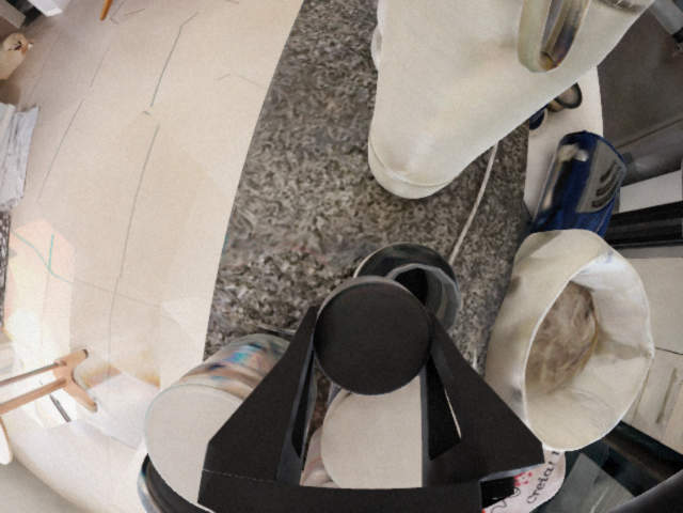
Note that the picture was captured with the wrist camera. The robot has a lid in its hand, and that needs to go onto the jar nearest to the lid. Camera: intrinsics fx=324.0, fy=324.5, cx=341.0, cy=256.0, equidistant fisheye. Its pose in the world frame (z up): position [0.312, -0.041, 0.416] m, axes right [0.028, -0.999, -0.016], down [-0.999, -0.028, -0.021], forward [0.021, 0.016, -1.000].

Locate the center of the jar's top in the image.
(420,307)
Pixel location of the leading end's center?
(369,328)
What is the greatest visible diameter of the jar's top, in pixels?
85 px
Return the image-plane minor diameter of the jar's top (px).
80 px
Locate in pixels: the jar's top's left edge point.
(378,307)
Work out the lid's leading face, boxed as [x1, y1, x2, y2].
[316, 275, 421, 376]
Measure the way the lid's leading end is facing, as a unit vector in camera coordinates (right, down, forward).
[0.00, -0.07, 1.00]
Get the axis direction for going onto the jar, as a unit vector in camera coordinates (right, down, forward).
[0.02, 0.02, 1.00]
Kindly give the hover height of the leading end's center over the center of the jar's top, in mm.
11.9 mm
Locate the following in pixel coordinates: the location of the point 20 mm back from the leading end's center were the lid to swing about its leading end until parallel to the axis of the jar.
(373,338)
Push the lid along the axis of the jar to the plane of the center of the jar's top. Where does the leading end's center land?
(368,323)
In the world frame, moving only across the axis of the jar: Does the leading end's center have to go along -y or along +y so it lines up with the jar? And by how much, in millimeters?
-y, 24.9 mm
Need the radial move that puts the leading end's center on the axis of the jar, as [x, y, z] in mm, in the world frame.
[8.1, -24.9, 0.0]
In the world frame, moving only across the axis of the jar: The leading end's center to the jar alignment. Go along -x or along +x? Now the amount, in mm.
+x, 8.1 mm
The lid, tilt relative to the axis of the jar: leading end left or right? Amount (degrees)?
left, 1°
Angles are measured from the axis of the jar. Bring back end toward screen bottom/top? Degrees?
Toward screen top, 5°
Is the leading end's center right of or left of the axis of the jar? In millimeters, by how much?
left, 25.1 mm
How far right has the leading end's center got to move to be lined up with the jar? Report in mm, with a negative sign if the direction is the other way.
25.1
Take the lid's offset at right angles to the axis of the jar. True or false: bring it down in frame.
False
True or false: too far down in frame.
True
